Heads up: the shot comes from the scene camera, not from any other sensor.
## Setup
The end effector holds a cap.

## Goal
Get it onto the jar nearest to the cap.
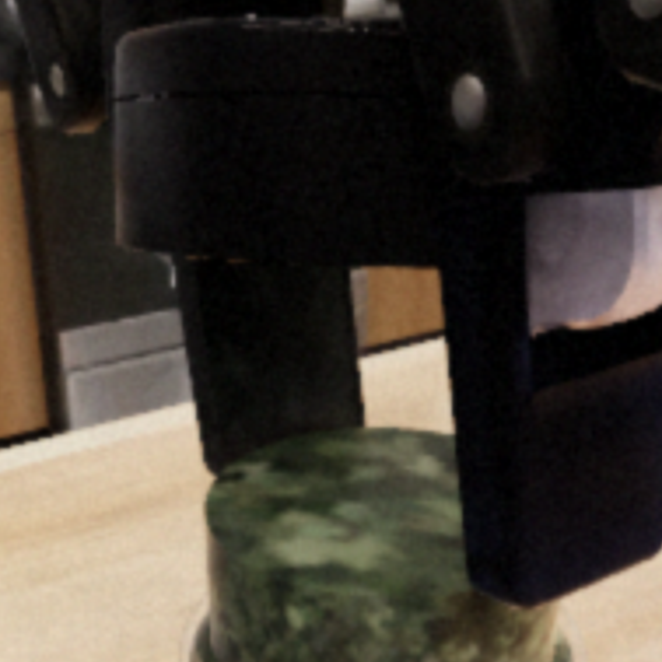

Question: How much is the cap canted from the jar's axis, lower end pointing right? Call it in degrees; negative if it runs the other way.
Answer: -2

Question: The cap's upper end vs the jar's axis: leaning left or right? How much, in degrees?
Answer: Right, 2°

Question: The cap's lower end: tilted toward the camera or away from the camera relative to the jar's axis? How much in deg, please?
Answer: Toward, 13°

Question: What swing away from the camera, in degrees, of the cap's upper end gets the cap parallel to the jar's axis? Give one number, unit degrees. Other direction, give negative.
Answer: -13

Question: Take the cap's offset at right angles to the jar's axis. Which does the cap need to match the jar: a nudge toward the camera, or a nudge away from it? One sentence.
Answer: It needs a nudge toward the camera.

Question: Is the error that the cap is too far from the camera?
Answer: Yes

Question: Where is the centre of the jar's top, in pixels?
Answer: (385, 501)

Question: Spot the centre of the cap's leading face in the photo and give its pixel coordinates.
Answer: (356, 250)

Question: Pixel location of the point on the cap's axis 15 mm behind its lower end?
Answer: (363, 95)

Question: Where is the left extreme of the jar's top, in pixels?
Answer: (204, 497)

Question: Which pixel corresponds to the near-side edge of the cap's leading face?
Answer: (353, 267)

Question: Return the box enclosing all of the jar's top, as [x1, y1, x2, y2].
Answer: [205, 427, 570, 597]

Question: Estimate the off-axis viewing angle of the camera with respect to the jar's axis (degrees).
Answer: 62°

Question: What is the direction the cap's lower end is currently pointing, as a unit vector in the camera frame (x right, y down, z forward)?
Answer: [-0.03, 0.95, 0.32]

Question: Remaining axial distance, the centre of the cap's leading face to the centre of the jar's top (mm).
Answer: 28.1 mm

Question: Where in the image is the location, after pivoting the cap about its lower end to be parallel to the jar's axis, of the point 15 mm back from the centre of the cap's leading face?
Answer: (359, 97)

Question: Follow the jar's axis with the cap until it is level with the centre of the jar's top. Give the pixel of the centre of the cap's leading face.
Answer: (351, 491)
